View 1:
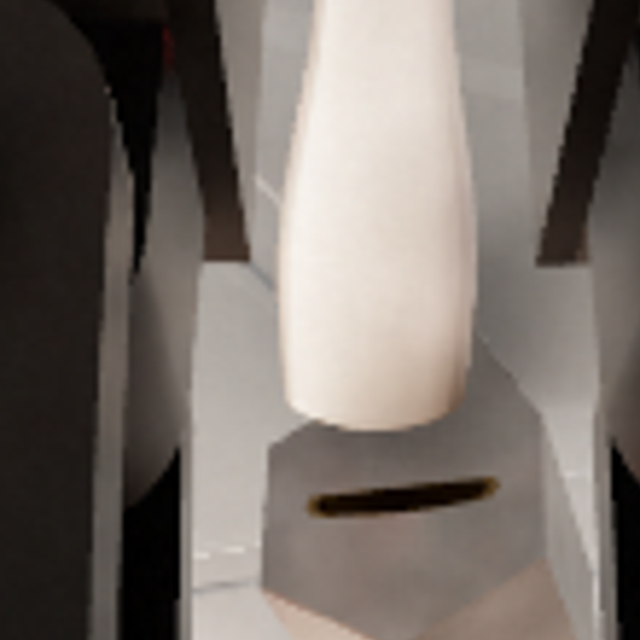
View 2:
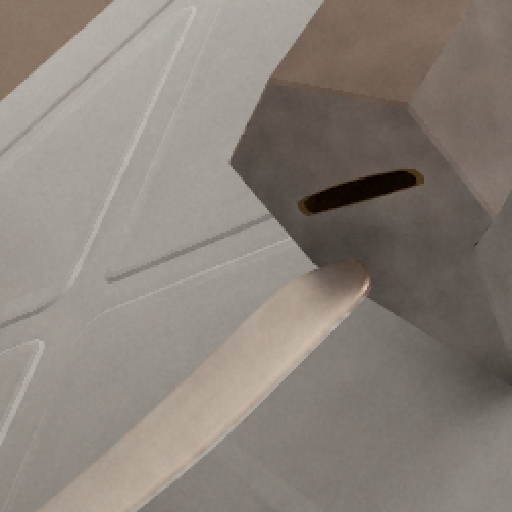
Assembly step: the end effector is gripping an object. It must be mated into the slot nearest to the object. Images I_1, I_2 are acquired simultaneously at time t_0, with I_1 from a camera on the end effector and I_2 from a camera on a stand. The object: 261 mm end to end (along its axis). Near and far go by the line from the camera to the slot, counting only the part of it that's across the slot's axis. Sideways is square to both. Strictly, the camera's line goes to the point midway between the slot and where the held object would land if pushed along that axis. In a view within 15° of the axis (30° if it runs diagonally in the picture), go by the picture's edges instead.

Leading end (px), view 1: [375, 424]
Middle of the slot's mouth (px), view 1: [400, 499]
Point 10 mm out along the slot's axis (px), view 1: [375, 446]
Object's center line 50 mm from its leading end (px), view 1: [369, 128]
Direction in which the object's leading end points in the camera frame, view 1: [-0.07, 0.55, 0.84]
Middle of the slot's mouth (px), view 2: [357, 190]
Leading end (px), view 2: [353, 263]
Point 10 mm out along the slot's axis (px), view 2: [318, 253]
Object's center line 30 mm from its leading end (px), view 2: [155, 446]
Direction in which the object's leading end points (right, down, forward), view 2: [0.62, -0.55, 0.56]
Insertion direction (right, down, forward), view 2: [0.37, -0.63, 0.68]
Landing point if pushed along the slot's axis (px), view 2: [382, 215]
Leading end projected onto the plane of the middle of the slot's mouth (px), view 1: [394, 465]

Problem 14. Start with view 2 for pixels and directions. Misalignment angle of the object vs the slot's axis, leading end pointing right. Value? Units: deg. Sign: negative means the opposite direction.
14.5

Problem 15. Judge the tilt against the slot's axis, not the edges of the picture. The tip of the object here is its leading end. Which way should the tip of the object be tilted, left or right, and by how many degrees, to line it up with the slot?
Left, 14.5 degrees

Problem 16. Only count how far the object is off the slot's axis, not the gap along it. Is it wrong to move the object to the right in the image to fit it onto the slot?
Yes

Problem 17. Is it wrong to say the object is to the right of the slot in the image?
No

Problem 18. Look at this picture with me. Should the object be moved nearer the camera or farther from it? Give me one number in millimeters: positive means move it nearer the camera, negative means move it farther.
+1.4 mm

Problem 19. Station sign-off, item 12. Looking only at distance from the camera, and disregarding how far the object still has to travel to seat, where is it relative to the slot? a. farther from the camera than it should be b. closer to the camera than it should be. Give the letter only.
a

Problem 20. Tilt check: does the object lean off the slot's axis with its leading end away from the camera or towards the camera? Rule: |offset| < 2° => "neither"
Towards

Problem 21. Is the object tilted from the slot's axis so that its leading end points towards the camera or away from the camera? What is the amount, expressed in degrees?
Towards, 7.9°
